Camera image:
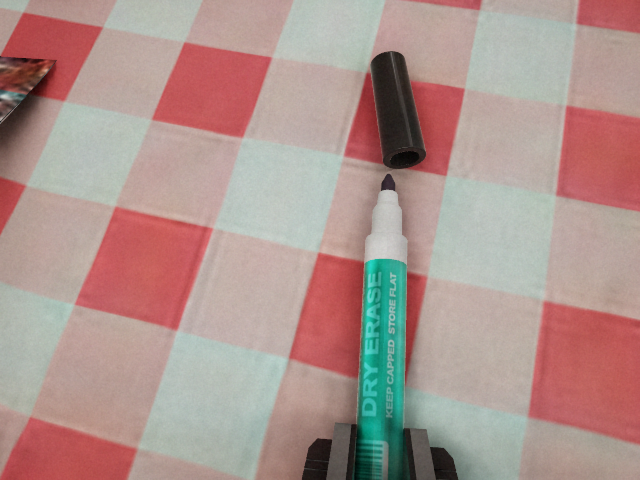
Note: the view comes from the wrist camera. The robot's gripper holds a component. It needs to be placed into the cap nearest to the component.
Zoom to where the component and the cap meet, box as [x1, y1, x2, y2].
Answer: [320, 130, 440, 250]
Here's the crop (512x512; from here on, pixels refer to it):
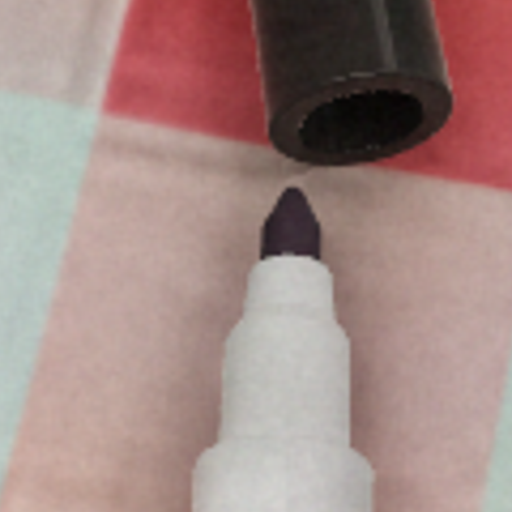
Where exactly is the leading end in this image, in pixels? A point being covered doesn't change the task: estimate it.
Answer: [293, 188]
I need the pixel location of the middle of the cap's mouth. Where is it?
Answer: [361, 123]
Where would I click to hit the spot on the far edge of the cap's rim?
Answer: [364, 151]
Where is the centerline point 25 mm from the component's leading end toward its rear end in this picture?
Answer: [284, 453]
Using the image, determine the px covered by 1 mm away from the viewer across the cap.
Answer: 5.3
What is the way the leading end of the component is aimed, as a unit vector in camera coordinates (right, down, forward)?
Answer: [0.08, -0.92, 0.38]
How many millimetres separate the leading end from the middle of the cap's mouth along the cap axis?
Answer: 5.4 mm
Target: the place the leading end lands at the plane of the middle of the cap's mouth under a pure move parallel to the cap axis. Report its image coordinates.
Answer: [284, 134]
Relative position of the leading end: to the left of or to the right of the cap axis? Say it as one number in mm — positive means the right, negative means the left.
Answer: -6.7
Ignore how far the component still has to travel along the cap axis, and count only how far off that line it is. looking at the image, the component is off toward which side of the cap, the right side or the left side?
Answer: the left side
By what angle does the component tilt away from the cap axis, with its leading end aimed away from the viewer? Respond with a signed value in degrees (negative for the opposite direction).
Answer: +4
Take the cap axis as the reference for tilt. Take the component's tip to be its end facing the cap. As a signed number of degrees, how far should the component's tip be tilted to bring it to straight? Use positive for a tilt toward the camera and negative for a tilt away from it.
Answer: +4°
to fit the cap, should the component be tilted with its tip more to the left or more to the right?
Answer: left
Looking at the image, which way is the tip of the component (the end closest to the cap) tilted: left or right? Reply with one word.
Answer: right
